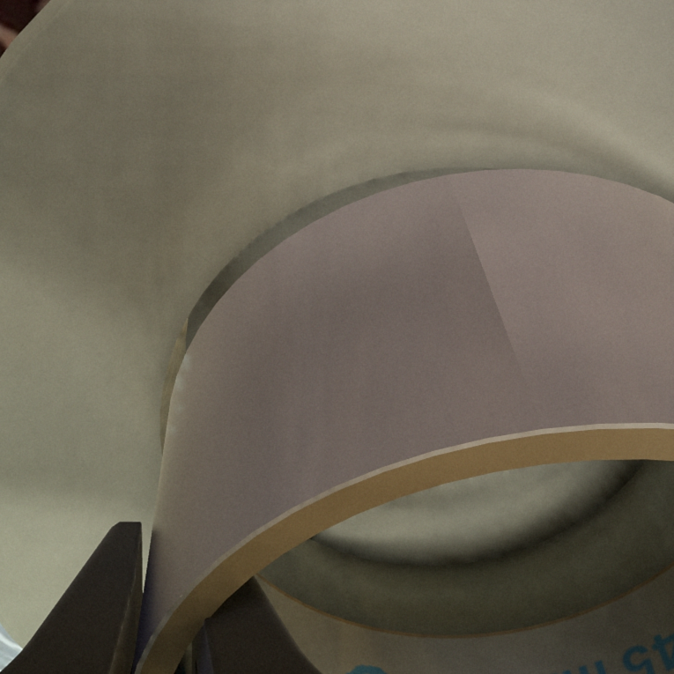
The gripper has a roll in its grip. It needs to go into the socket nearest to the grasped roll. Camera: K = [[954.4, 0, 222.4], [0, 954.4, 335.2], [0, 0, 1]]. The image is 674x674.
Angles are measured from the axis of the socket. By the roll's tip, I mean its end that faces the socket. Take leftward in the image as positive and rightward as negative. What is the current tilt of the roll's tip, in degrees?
2°
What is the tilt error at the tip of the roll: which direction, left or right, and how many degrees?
Left, 2°
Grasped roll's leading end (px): [470, 451]
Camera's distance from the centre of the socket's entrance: 14.6 cm
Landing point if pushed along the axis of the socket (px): [462, 415]
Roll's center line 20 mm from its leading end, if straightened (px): [491, 542]
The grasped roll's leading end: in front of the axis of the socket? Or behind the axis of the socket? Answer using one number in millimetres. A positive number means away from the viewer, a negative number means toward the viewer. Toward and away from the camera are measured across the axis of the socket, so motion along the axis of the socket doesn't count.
-5
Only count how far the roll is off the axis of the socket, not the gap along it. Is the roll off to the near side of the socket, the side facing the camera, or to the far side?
near
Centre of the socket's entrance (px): [442, 447]
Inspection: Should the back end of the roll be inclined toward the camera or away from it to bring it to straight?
The back end should be inclined 10° toward the camera.
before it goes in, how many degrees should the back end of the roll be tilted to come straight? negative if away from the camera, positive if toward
+10°
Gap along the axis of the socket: 10 mm
